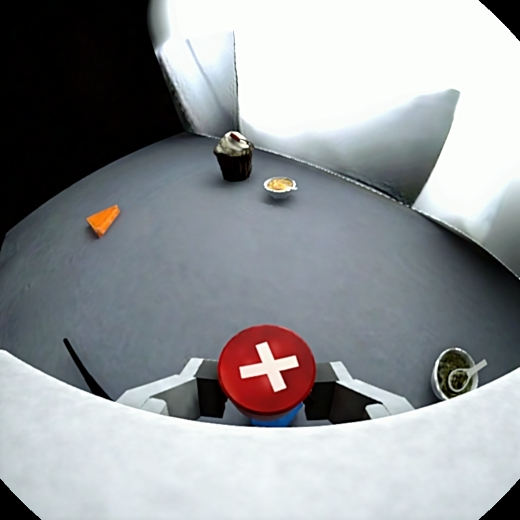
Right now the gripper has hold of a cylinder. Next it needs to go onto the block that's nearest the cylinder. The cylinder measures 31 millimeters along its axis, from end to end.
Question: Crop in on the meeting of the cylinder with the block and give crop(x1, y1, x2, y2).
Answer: crop(200, 340, 320, 460)
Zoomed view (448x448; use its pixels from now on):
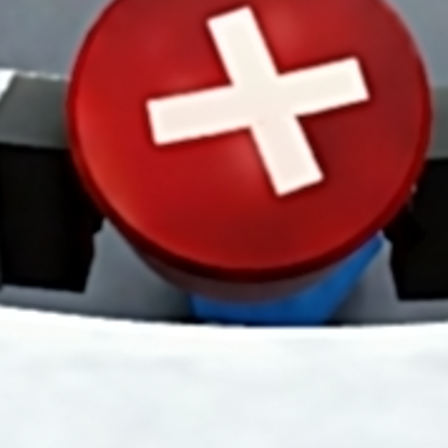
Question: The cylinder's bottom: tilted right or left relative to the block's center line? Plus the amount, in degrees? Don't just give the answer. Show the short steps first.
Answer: Bottom at (244, 175)
30 mm back along its center line: (250, 102)
If it were straight, that would be at (226, 102)
The difference has a component of 23.9 px right
At about 11.99 px/mm, that's 23.9 / 11.99 = 2.0 mm
Its rear end leans asin(2.0 / 30) = 4° that way, so its bottom points left
So: left, 4 degrees
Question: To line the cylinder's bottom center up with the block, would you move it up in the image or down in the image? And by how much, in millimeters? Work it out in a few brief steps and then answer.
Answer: Bottom at (244, 175), block at (270, 231)
Gap along the axis ≈ 28.7 mm
Pushed straight on, it lands at (254, 215)
Its miss has a component of 17.0 px up in the image
Scale that way ≈ 6.55 px/mm
Offset = 17.0 / 6.55 = 2.6 mm
So: down, 2.6 mm
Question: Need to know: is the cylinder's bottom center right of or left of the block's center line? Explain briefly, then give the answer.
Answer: Bottom at (244, 175), block at (270, 231)
Gap along the axis ≈ 28.7 mm
Pushed straight on, it lands at (254, 215)
Its miss has a component of 15.7 px left
Scale that way ≈ 7.0 px/mm
Offset = 15.7 / 7.0 = 2.2 mm
So: left
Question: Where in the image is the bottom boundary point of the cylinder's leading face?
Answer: (245, 305)
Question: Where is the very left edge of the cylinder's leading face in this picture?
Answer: (109, 173)
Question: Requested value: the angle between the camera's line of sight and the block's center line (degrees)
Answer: 8 degrees
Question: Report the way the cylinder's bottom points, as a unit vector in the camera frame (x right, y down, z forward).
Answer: [0.00, 0.68, 0.73]
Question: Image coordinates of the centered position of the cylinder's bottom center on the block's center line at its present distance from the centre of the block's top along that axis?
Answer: (264, 196)
